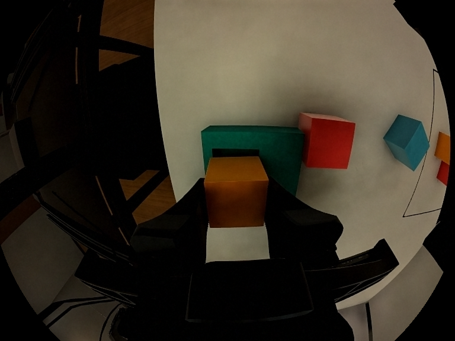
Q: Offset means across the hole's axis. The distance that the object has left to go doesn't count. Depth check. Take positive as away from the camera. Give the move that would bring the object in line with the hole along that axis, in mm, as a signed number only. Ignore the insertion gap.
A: -3.6
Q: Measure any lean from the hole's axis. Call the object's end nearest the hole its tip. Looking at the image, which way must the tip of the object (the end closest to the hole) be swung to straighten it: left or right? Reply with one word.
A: right
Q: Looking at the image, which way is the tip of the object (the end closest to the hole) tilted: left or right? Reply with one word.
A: left
